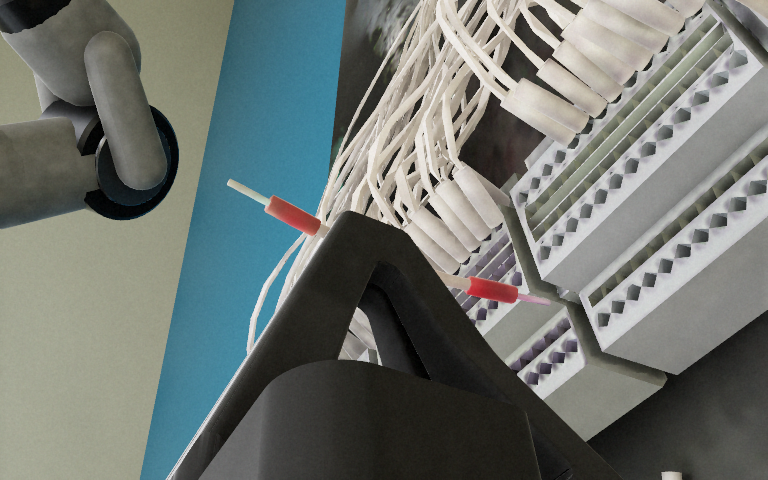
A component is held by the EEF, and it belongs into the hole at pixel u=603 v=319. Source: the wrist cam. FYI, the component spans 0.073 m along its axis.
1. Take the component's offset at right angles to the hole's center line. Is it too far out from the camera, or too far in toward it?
Too far in toward the camera, 6.6 mm.

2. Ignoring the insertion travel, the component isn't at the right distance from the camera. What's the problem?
It's too close to the camera.

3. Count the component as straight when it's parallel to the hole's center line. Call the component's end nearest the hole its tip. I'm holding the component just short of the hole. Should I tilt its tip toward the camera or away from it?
Away from the camera.
